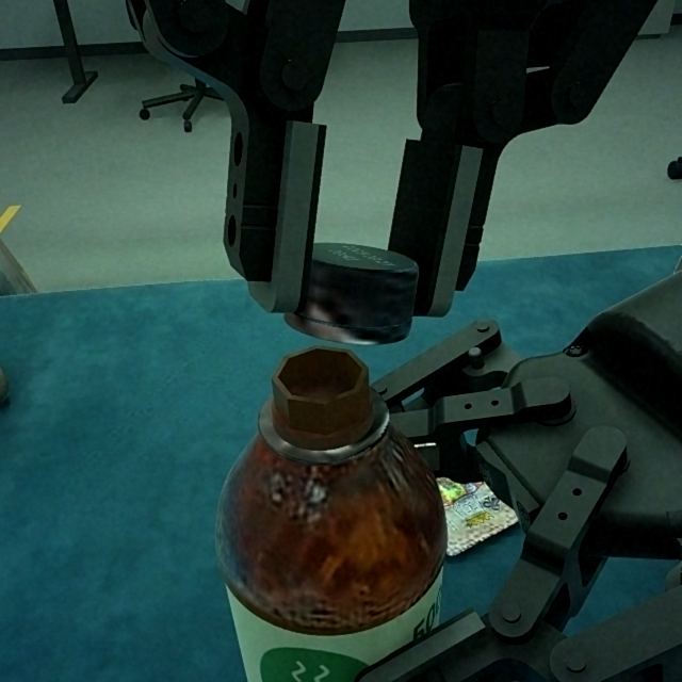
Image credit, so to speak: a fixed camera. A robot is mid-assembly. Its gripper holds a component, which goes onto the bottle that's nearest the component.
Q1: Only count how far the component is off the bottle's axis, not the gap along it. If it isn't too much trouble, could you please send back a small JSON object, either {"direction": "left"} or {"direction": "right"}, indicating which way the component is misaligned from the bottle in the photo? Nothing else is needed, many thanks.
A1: {"direction": "right"}
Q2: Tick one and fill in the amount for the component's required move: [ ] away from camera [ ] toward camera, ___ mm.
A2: Away from camera, 2.0 mm
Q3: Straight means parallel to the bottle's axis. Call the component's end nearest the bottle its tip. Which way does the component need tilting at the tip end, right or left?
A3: Right
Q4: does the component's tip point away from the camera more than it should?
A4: no
